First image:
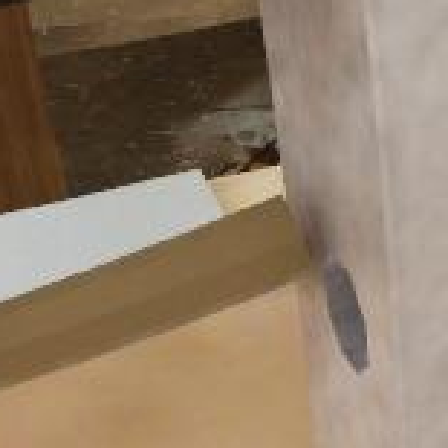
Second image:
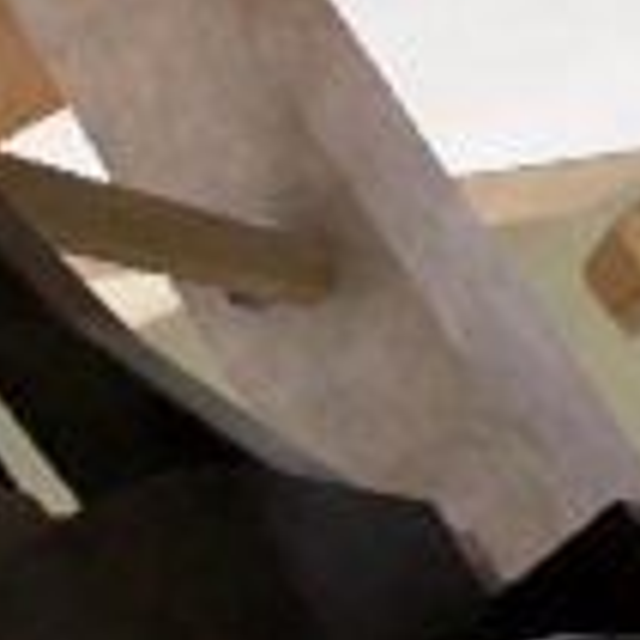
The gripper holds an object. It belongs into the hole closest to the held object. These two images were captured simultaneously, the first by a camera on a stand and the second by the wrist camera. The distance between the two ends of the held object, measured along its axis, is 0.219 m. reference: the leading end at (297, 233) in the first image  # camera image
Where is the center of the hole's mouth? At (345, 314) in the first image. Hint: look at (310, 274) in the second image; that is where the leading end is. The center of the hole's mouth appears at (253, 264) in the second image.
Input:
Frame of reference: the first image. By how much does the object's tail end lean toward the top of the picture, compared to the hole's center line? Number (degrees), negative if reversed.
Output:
-8
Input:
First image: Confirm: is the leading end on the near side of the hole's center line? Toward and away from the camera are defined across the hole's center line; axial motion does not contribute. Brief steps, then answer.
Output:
The first image: leading end at (297, 233), hole at (345, 314)
The second image: leading end at (310, 274), hole at (253, 264)
Let g be the gap along the axis, d the offset away from the first image's camera, and s the offset downward in the first image
s ≈ -9.4 mm
In the first image it looks 2.5 mm out along the axis: 0.97 g + 0.26 d + 0.01 s = 2.5
In the second image it looks 2.3 mm across the axis (down is positive): -0.84 d - 0.54 s = 2.3
Solving: g = 1.8 mm, d = 3.3 mm
Final answer: no
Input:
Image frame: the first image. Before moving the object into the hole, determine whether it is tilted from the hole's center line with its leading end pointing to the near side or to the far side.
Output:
near side
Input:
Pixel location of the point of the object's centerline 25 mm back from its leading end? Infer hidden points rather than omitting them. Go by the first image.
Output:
(77, 318)
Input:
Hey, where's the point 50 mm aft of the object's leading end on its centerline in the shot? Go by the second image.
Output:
(52, 208)
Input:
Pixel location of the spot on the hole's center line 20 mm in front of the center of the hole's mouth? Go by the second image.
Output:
(166, 277)
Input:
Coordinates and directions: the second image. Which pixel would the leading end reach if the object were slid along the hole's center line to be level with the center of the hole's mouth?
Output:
(318, 272)
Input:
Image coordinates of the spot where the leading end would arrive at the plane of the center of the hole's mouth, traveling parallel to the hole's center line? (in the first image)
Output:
(314, 229)
